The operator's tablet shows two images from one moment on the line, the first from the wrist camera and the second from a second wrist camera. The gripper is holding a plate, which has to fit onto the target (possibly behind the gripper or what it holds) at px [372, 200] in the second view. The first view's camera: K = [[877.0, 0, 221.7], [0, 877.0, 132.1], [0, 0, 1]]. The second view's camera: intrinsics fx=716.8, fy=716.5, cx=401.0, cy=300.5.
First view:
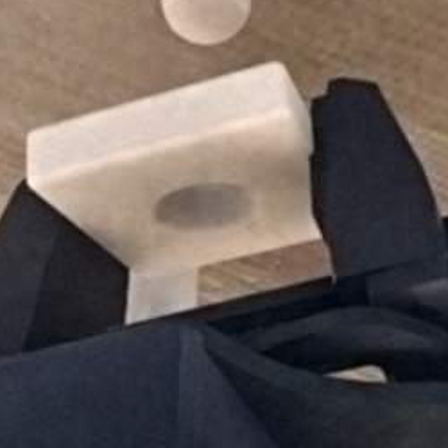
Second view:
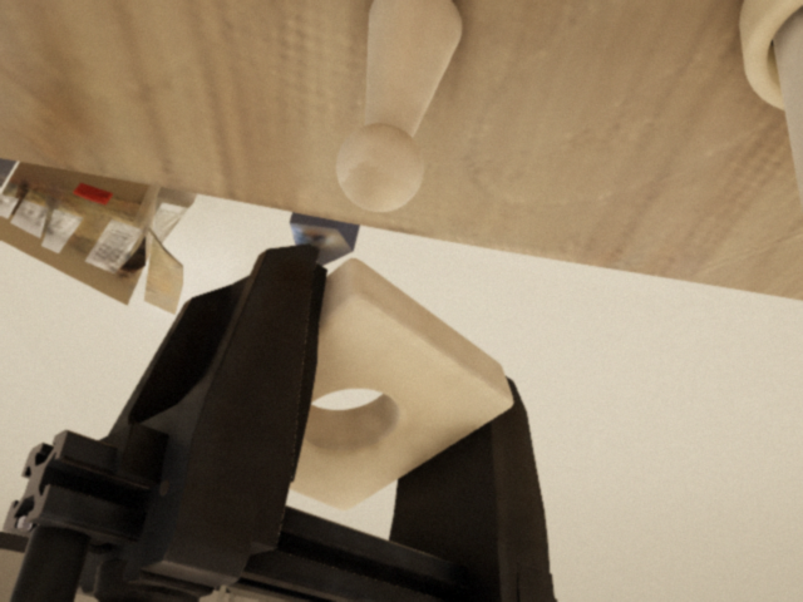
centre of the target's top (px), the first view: (205, 20)
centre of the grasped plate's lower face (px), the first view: (199, 158)
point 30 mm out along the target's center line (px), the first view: (202, 97)
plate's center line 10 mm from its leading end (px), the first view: (204, 208)
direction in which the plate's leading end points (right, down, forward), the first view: [-0.11, -0.85, 0.52]
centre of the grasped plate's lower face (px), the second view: (345, 379)
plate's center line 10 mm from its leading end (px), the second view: (351, 422)
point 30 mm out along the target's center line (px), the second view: (344, 315)
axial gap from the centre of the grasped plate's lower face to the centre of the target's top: 44.2 mm
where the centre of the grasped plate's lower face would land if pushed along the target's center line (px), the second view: (386, 199)
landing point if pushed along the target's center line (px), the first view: (204, 34)

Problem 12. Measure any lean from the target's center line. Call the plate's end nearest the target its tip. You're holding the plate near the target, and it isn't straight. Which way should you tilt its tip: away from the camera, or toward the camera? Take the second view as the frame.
toward

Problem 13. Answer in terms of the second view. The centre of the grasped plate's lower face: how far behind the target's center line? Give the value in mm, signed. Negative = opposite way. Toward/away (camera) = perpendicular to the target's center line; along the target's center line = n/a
-1.5

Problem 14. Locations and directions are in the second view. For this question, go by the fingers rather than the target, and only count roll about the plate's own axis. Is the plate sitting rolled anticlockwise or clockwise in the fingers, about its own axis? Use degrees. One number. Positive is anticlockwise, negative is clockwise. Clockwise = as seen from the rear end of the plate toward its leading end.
-2

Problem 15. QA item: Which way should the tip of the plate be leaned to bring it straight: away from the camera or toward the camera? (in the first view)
The tip should be leaned 22° away from the camera.

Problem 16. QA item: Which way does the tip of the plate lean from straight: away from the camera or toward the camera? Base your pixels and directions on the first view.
The tip leans 22° toward the camera.

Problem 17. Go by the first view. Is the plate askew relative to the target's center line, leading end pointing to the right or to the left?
left
